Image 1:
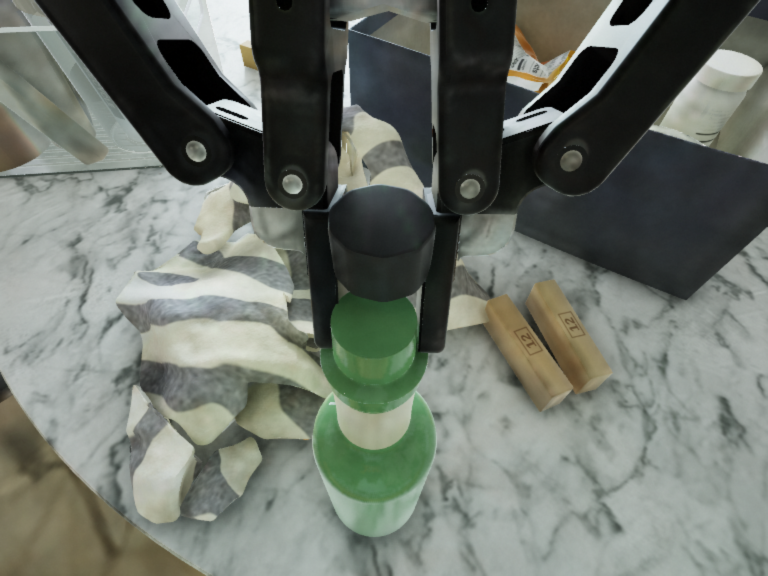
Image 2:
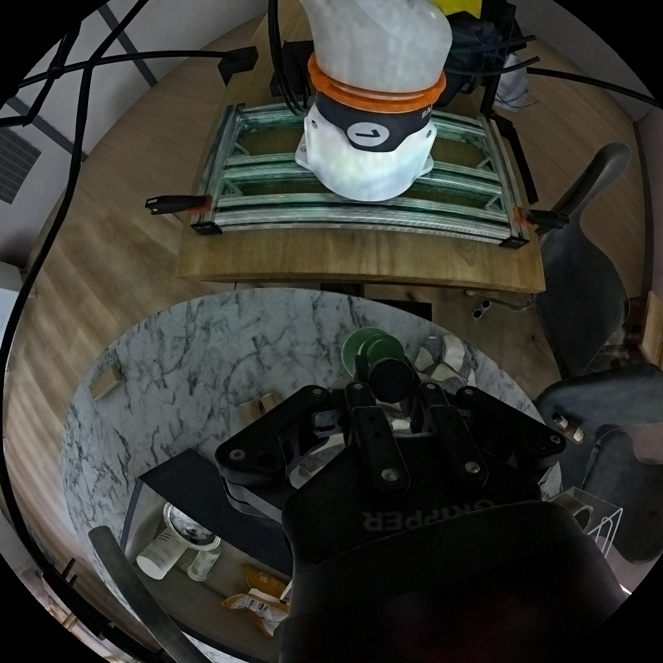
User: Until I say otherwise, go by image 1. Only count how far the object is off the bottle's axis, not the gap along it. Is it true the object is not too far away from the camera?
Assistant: No

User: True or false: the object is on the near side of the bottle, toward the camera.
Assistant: False

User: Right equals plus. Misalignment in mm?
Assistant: 2 mm
